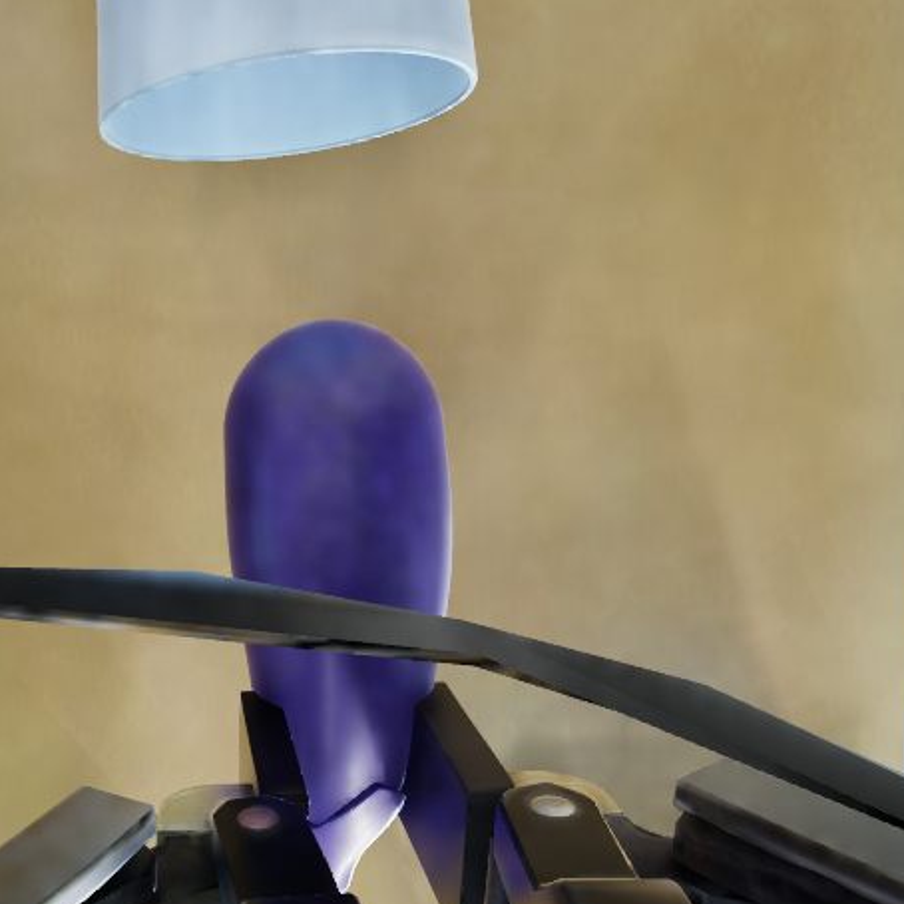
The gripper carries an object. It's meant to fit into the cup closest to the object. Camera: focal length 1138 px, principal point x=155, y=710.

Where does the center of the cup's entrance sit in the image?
x=284, y=113
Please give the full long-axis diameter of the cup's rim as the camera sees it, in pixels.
363
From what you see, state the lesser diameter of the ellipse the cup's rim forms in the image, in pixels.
94
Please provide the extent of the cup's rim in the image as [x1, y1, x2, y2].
[109, 52, 469, 158]
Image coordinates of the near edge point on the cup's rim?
x=278, y=58
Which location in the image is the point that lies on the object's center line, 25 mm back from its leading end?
x=333, y=505
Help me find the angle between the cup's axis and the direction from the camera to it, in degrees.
77
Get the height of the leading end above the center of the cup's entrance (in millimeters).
26.0
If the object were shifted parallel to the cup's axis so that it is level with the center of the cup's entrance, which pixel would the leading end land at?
x=311, y=108
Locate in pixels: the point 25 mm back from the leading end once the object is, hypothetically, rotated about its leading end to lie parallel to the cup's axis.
x=334, y=506
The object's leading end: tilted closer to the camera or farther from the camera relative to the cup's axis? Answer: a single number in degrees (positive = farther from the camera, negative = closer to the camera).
-4
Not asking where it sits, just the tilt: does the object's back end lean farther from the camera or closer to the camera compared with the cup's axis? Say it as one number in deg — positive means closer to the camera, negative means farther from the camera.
-4
